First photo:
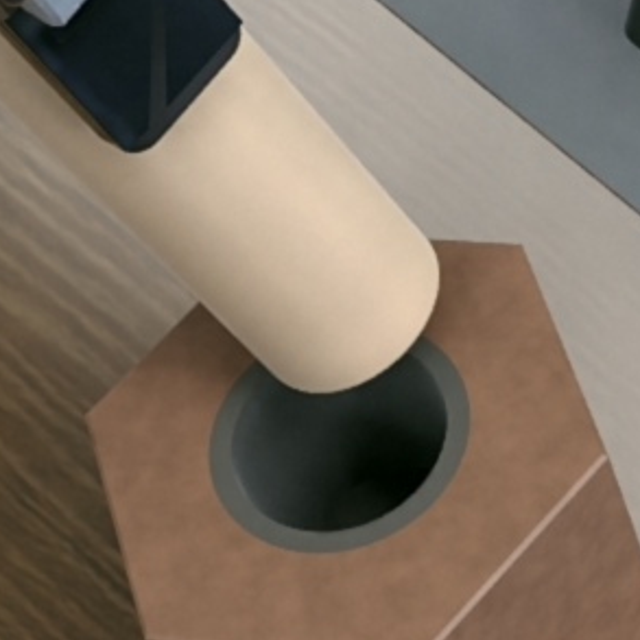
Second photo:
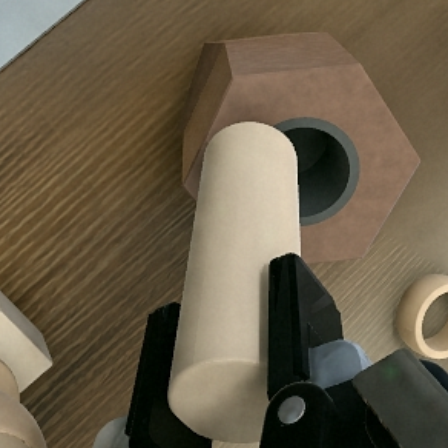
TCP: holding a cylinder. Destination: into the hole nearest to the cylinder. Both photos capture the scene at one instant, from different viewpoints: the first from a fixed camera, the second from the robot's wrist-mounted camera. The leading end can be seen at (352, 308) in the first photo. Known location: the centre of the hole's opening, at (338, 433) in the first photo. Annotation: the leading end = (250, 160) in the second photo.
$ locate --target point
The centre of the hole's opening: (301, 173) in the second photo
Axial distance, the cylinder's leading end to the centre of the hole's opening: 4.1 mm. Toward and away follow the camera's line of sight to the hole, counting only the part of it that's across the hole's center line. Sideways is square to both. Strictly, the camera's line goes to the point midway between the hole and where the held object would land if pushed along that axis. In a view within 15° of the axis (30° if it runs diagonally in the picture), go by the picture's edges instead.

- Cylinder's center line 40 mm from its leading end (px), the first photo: (202, 148)
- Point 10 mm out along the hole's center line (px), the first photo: (319, 397)
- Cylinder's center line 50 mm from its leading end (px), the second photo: (244, 271)
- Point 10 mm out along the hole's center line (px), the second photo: (306, 185)
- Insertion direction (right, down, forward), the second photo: [-0.04, -0.39, 0.92]
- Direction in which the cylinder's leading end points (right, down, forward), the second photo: [0.06, -0.60, 0.79]
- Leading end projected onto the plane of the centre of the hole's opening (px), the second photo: (249, 155)
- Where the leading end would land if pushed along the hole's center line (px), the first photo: (359, 323)

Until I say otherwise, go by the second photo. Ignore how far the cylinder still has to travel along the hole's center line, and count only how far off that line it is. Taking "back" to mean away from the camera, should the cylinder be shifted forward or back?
back

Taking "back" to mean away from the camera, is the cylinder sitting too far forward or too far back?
too far forward

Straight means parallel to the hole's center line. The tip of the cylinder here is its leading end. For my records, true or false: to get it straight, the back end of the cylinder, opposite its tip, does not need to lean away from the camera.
True

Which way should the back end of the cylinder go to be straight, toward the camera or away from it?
Toward the camera, by 11.7°.

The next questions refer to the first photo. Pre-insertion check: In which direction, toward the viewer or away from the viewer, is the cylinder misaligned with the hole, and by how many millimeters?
Away from the viewer, 16 mm

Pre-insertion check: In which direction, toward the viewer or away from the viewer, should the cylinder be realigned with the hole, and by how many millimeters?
Toward the viewer, 16 mm
